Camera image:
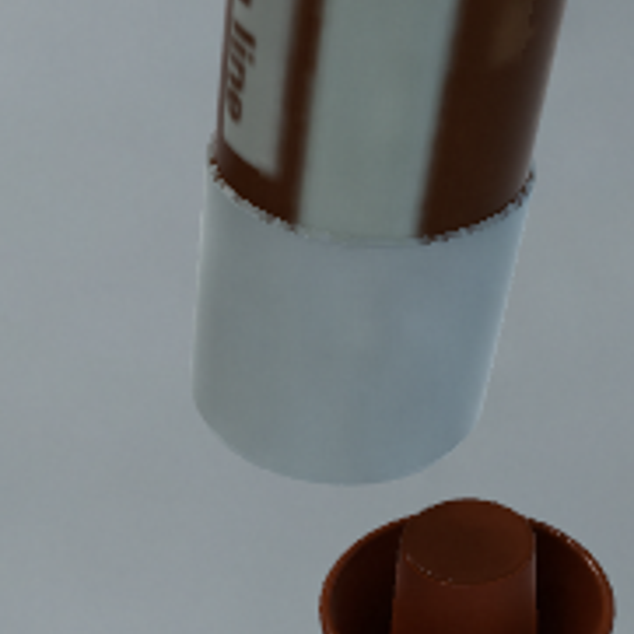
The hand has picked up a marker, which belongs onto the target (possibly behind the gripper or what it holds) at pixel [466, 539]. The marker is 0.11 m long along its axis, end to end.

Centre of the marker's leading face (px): [332, 399]
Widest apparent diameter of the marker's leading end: 292 px
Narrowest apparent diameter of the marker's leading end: 175 px
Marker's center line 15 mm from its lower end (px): [364, 182]
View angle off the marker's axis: 52.9°
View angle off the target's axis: 47.7°
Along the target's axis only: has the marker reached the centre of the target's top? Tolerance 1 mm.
No
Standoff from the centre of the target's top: 10.0 mm
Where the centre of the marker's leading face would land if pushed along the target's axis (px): [336, 520]
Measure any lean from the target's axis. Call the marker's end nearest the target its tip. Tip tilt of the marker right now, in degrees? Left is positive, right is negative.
+8.0°
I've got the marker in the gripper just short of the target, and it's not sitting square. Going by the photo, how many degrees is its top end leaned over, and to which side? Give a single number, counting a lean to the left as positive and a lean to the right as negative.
-8.0°
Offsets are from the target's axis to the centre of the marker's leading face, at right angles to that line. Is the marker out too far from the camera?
Yes
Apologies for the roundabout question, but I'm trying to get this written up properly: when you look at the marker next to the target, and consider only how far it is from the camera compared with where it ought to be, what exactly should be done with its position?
Move it closer to the camera
